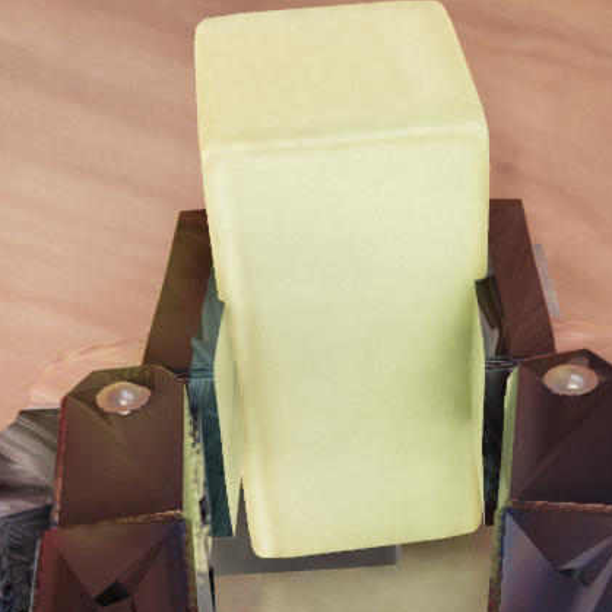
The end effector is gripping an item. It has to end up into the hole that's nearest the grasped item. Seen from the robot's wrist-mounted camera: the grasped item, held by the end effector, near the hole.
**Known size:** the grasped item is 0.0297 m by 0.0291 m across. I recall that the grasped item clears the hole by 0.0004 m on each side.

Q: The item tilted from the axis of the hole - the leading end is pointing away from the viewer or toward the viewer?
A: away

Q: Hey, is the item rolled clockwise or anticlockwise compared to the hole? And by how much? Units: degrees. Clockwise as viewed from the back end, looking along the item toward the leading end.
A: anticlockwise, 4.8°

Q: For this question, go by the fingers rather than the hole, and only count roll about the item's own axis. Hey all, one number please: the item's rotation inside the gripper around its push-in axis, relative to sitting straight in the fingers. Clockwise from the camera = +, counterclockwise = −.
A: -6.2°

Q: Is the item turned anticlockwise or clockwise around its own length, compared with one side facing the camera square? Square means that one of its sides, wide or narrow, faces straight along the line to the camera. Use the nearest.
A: anticlockwise

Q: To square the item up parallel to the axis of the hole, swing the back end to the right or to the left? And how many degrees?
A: right, 0.3°

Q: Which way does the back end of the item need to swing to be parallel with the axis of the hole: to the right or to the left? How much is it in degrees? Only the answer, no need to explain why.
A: right, 0.3°
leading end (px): (356, 467)
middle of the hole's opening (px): (285, 492)
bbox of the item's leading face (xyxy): [242, 381, 484, 566]
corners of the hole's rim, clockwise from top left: (183, 429), (390, 417), (402, 565), (163, 579)
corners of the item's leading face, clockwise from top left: (242, 404), (445, 381), (484, 538), (253, 566)
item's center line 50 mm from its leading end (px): (337, 150)
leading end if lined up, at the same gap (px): (283, 471)
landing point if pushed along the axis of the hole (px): (357, 489)
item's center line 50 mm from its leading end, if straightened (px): (336, 126)
